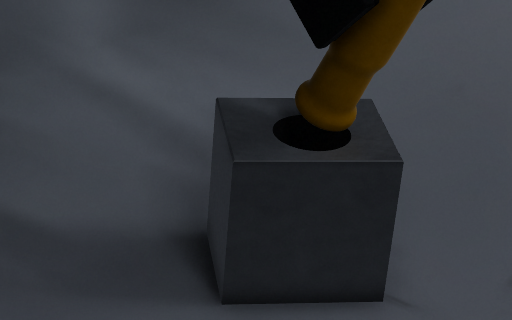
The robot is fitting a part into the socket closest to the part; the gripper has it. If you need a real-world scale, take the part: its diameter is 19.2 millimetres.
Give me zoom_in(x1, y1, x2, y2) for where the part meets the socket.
zoom_in(230, 0, 450, 220)
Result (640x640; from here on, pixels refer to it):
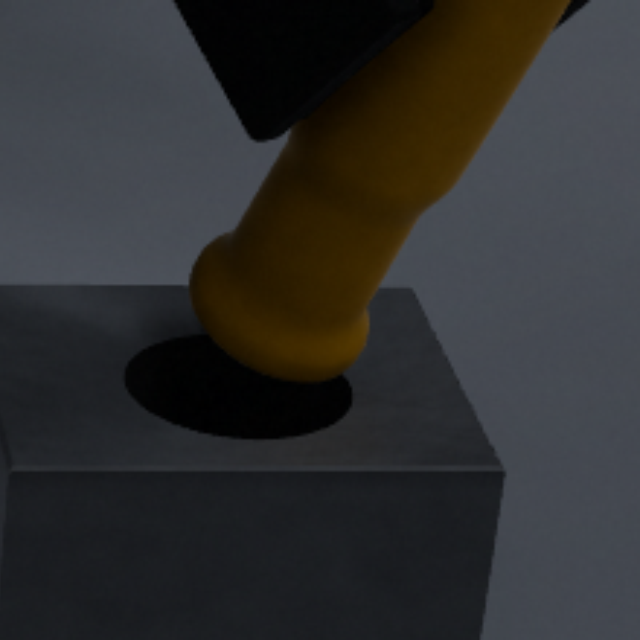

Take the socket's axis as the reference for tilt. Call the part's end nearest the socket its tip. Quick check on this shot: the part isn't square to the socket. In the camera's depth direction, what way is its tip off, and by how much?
Away from the camera, 14°

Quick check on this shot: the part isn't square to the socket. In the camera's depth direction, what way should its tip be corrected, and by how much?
Toward the camera, 14°

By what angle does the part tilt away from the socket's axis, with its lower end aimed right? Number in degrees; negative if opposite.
-19

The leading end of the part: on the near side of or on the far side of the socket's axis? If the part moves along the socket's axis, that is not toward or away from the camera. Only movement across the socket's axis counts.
Far side

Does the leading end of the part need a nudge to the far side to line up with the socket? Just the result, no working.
No

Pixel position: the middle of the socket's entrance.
[238, 385]

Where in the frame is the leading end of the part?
[270, 320]

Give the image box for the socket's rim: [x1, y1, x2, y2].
[123, 334, 353, 439]

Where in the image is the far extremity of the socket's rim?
[244, 335]

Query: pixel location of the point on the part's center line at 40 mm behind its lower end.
[439, 31]

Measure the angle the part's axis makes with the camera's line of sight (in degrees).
53°

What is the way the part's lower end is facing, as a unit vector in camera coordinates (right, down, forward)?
[-0.37, 0.66, 0.65]

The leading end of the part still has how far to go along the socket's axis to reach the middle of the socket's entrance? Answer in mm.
5 mm

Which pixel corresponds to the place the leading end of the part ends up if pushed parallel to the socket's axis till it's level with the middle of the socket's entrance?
[265, 361]
